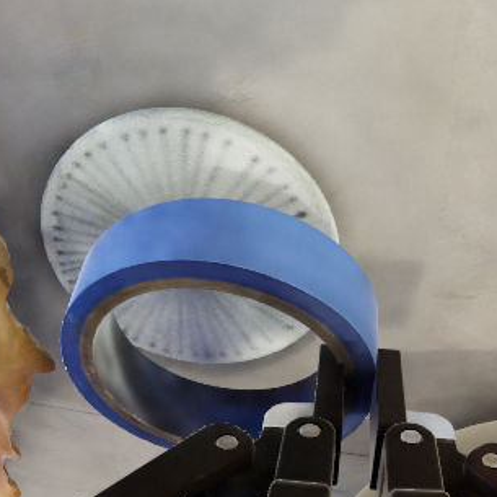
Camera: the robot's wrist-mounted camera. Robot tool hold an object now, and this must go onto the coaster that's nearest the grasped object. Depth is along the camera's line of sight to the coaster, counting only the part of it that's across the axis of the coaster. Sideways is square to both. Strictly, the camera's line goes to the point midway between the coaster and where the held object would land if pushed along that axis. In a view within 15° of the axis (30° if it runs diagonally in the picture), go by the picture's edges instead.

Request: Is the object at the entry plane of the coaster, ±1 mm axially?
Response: no
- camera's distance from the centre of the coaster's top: 21.5 cm

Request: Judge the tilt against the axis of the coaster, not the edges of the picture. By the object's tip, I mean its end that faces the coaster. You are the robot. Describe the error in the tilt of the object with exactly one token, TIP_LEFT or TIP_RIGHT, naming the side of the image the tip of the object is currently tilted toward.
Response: TIP_LEFT

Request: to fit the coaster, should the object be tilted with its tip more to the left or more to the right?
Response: right
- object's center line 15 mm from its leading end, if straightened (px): [215, 353]
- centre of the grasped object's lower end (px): [226, 319]
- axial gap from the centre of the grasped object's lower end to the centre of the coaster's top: 21.8 mm
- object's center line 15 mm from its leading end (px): [218, 356]

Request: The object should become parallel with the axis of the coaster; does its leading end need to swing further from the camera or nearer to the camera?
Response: further

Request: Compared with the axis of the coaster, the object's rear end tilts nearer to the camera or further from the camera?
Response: further
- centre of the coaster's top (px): [181, 257]
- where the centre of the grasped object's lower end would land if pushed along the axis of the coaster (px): [240, 275]
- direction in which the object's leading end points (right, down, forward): [0.09, -0.81, 0.58]
